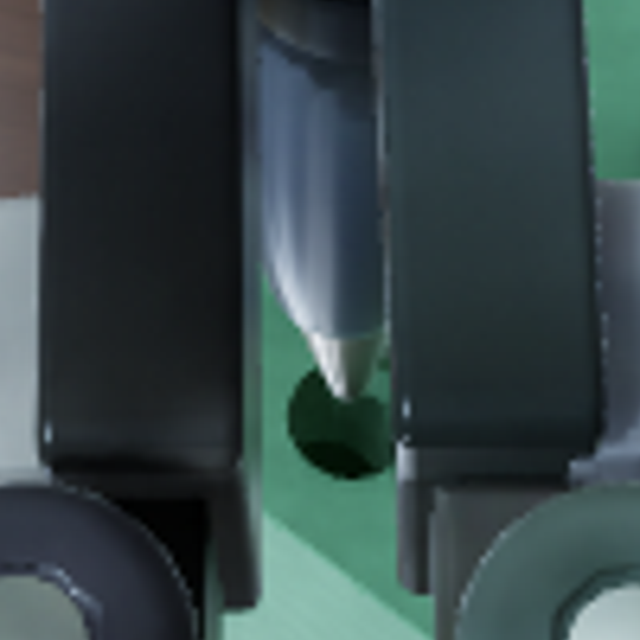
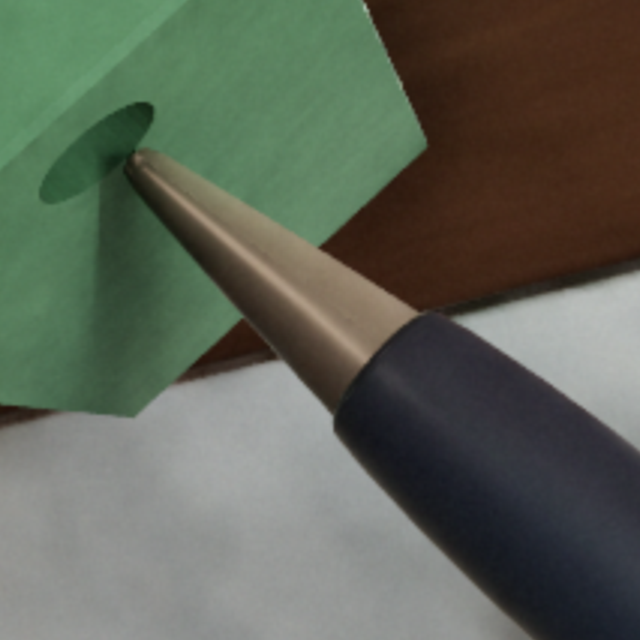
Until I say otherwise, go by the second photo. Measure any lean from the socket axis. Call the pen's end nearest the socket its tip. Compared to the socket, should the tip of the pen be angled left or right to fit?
Right.

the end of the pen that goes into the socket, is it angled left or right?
left

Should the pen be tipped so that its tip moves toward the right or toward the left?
Its tip should move toward the right.

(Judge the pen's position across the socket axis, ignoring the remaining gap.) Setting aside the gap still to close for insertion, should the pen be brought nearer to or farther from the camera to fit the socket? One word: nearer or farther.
nearer

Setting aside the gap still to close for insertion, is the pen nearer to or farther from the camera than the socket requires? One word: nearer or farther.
farther

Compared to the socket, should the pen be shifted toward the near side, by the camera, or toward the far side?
Toward the near side, 1 mm.

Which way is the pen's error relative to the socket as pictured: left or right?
Right

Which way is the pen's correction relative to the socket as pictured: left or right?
Left

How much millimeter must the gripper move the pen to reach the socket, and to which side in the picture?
1 mm to the left

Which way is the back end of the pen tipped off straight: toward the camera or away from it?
The back end is tipped toward the camera.

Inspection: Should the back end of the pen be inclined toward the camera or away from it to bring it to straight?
The back end should be inclined 2.0° away from the camera.

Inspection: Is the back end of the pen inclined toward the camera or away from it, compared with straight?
The back end is inclined 2.0° toward the camera.
